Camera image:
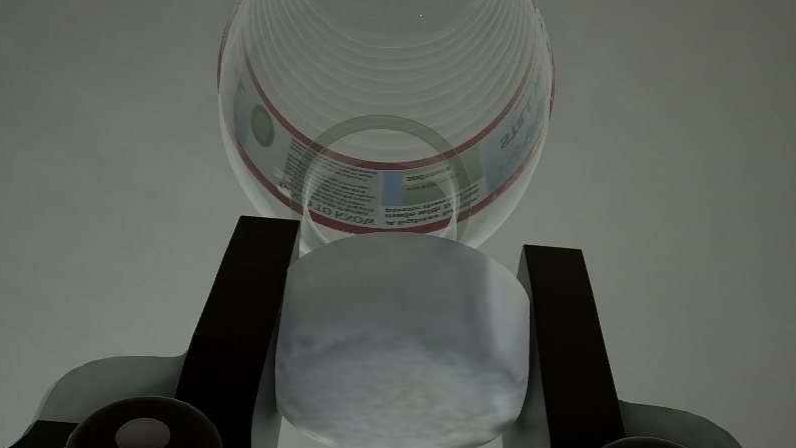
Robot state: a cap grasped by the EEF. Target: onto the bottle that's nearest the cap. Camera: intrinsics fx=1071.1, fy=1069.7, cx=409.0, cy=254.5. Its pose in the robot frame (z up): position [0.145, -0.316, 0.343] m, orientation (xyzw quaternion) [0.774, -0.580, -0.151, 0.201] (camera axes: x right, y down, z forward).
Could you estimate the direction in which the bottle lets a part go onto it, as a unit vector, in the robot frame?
[0.00, 0.00, -1.00]

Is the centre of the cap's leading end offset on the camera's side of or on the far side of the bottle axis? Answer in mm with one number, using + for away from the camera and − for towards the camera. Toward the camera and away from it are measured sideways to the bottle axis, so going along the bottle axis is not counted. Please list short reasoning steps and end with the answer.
Leading end at (402, 311), bottle at (379, 232)
Gap along the axis ≈ 36.2 mm
Pushed straight on, it lands at (403, 173)
Its miss has a component of 59.5 px towards the camera
Scale that way ≈ 6.31 px/mm
Offset = 59.5 / 6.31 = 9.4 mm
=> -9.4

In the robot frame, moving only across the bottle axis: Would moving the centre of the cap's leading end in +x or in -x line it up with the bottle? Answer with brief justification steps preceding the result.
Move right ≈ -3.2 mm, along [0.24, -0.97, 0.00]
Move away from the camera ≈ 9.4 mm, along [-0.97, -0.24, 0.00]
x: -3.2 × 0.24 + 9.4 × -0.97 = -9.9 mm
=> -x

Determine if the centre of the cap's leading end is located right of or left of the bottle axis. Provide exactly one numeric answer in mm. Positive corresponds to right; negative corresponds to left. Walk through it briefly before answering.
Leading end at (402, 311), bottle at (379, 232)
Gap along the axis ≈ 36.2 mm
Pushed straight on, it lands at (403, 173)
Its miss has a component of 22.6 px right
Scale that way ≈ 7.04 px/mm
Offset = 22.6 / 7.04 = 3.2 mm
=> 3.2

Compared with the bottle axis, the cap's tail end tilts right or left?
left

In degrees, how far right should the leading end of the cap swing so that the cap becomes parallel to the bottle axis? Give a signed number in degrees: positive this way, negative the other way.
-2

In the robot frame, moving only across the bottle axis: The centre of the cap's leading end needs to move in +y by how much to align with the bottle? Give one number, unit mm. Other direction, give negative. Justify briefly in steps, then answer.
Move right ≈ -3.2 mm, along [0.24, -0.97, 0.00]
Move away from the camera ≈ 9.4 mm, along [-0.97, -0.24, 0.00]
y: -3.2 × -0.97 + 9.4 × -0.24 = 0.8 mm
=> 0.8

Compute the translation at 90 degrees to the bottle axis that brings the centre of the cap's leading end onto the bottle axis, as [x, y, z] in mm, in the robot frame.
[-9.9, 0.8, 0.0]

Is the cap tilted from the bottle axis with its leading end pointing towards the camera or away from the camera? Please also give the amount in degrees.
22 deg towards
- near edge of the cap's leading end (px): (404, 228)
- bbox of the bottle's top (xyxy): [301, 161, 456, 298]
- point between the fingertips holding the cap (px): (400, 298)
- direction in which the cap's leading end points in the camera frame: [0.05, -0.78, 0.62]
